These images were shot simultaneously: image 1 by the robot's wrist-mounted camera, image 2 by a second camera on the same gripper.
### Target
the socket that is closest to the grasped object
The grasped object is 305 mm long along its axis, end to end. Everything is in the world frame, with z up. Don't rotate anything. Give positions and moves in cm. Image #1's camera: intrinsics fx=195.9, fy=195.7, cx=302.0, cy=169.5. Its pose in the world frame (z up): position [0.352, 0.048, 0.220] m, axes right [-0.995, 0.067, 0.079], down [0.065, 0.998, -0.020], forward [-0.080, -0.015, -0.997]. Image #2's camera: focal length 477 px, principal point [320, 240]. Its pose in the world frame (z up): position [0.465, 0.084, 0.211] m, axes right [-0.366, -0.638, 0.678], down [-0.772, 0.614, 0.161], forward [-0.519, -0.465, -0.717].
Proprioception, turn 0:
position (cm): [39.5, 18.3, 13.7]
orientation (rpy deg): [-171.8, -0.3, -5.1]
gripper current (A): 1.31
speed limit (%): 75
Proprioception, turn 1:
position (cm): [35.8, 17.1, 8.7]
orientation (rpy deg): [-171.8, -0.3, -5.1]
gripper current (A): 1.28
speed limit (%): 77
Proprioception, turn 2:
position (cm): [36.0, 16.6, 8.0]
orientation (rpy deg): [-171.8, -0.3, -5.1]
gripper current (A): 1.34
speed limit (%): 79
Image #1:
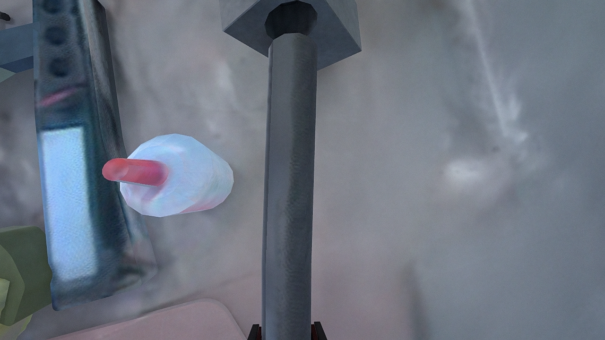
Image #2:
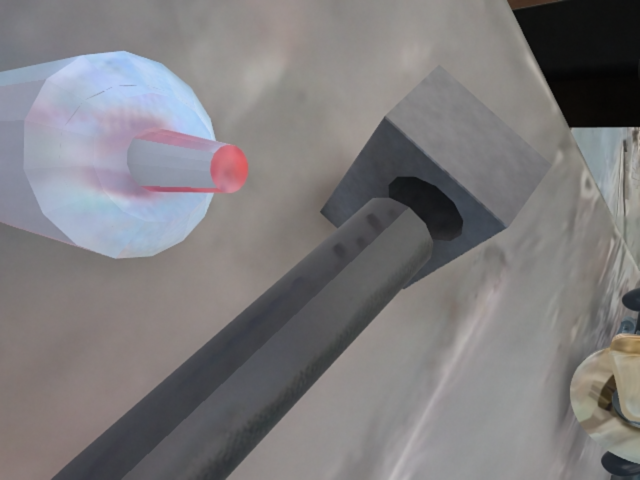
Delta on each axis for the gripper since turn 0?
[-3.5, -1.7, -5.7]
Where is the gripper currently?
[36.0, 16.6, 8.0]
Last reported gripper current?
1.34 A
